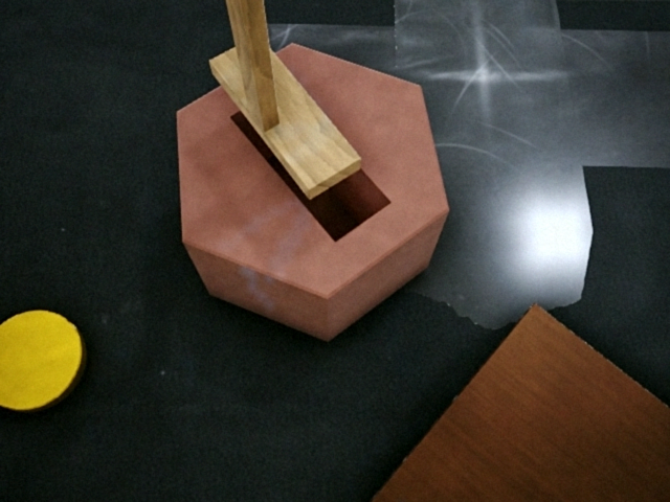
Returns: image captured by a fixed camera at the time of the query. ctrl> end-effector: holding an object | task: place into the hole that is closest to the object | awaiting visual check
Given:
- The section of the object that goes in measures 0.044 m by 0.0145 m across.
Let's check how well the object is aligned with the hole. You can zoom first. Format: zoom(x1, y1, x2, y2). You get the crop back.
zoom(140, 0, 490, 350)
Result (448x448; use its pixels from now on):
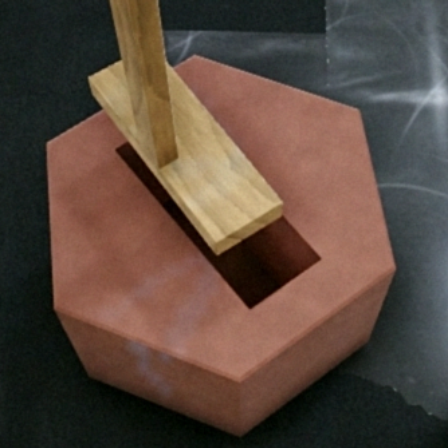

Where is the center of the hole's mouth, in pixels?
[215, 202]

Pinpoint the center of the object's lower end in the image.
[183, 153]

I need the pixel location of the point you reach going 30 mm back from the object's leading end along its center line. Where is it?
[170, 43]

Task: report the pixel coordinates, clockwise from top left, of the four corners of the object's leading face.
[92, 94], [154, 60], [282, 216], [216, 256]

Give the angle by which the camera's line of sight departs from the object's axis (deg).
35°

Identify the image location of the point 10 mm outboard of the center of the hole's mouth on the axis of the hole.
[213, 176]

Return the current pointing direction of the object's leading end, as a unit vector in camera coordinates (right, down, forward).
[0.00, 0.39, 0.92]

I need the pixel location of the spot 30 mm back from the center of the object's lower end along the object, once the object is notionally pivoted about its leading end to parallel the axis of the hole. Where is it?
[171, 43]

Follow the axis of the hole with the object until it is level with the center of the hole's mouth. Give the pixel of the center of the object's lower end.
[189, 205]

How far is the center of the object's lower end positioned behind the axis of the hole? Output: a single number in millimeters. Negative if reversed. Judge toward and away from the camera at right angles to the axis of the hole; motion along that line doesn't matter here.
-0.1

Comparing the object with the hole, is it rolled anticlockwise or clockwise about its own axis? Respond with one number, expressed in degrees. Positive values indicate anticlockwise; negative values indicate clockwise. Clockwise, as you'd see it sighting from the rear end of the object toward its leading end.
-3

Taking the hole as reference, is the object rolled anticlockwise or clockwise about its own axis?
clockwise

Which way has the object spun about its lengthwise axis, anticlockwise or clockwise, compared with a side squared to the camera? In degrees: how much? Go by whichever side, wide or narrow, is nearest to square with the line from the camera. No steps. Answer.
anticlockwise, 27°

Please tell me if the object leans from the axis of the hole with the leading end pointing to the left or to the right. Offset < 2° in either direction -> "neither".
neither
